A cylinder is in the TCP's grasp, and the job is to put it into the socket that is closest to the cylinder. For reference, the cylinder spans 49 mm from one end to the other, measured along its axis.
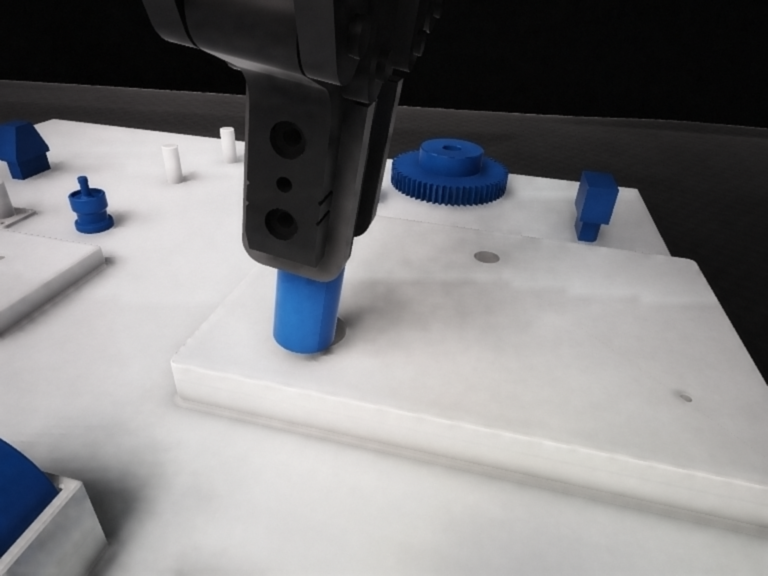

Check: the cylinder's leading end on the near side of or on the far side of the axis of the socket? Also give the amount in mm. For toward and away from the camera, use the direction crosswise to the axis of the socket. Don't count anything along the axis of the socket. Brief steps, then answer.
Lower end at [303, 334], socket at [316, 329]
Gap along the axis ≈ 3.4 mm
Pushed straight in, it lands at [304, 344]
Its miss has a component of 14.3 px to the near side
Scale that way ≈ 2.24 px/mm
Offset = 14.3 / 2.24 = 6.4 mm
Final answer: Near side, 6.4 mm
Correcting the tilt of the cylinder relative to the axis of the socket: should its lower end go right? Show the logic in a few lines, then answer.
Lower end at [303, 334]
10 mm back along its center line: [307, 304]
If it were straight, that would be at [302, 303]
The difference has a component of 5.0 px right
At about 3.98 px/mm, that's 5.0 / 3.98 = 1.3 mm
Its rear end leans asin(1.3 / 10) = 7° that way, so its lower end points left
Final answer: Yes
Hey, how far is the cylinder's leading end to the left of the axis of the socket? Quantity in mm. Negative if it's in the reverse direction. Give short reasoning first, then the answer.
Lower end at [303, 334], socket at [316, 329]
Gap along the axis ≈ 3.4 mm
Pushed straight in, it lands at [304, 344]
Its miss has a component of 12.8 px left
Scale that way ≈ 3.69 px/mm
Offset = 12.8 / 3.69 = 3.5 mm
Final answer: 3.5
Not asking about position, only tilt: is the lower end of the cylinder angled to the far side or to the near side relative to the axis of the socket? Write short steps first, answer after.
Lower end at [303, 334]
10 mm back along its center line: [307, 304]
If it were straight, that would be at [302, 303]
The difference has a component of 1.2 px to the near side
At about 2.2 px/mm, that's 1.2 / 2.2 = 0.5 mm
Its rear end leans asin(0.5 / 10) = 3° that way, so its lower end points to the far side
Final answer: Far side
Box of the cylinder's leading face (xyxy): [272, 315, 333, 355]
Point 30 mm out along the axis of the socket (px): [313, 232]
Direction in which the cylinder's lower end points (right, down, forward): [-0.18, 0.81, 0.56]
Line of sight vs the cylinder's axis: 50°
